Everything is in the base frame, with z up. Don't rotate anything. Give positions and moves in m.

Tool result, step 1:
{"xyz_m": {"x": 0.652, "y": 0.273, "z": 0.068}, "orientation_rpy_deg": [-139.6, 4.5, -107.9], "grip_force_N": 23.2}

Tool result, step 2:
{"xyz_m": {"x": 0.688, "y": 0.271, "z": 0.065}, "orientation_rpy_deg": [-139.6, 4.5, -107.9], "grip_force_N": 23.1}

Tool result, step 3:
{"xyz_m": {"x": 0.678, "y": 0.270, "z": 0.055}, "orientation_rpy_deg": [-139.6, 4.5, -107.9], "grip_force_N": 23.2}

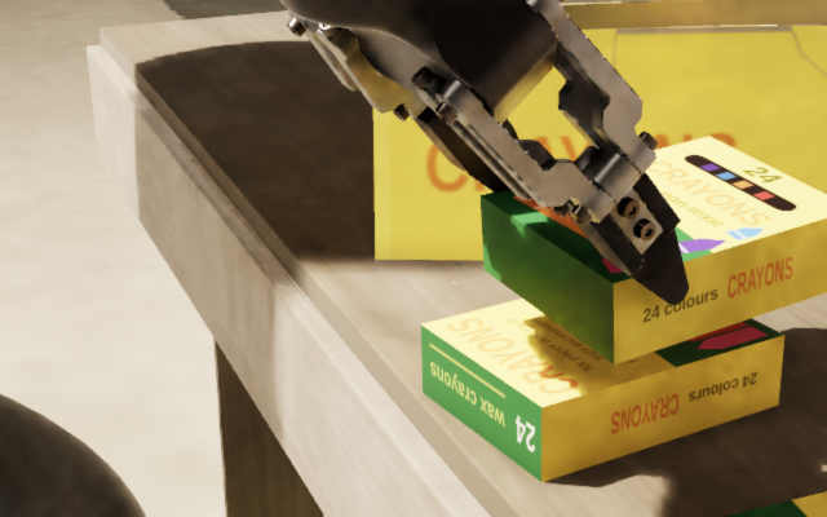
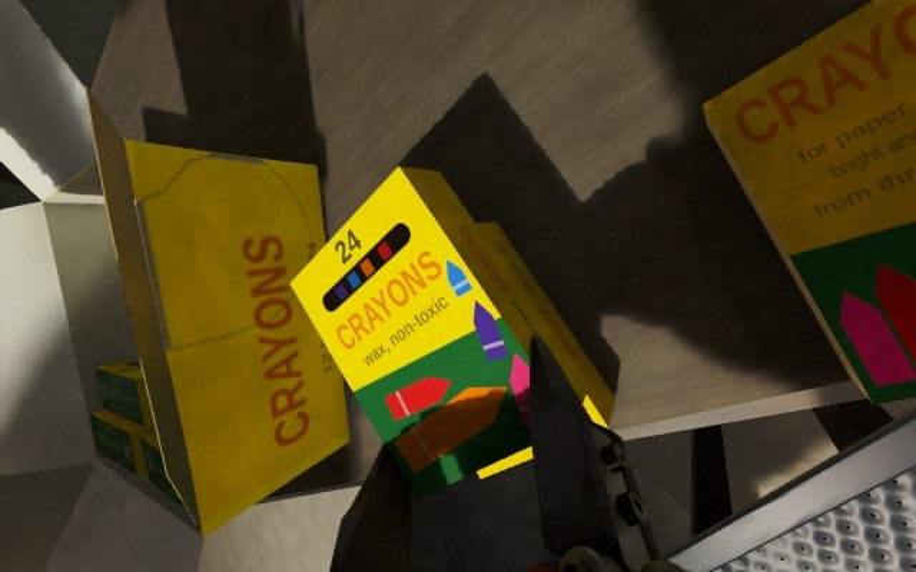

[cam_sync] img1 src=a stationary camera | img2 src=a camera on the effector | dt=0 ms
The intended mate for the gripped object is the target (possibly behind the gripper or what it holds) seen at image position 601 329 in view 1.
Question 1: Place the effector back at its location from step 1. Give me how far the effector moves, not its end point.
{"x": -0.026, "y": 0.003, "z": 0.013}

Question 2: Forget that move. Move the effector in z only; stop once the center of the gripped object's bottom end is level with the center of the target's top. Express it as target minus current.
{"x": 0.000, "y": 0.000, "z": -0.017}
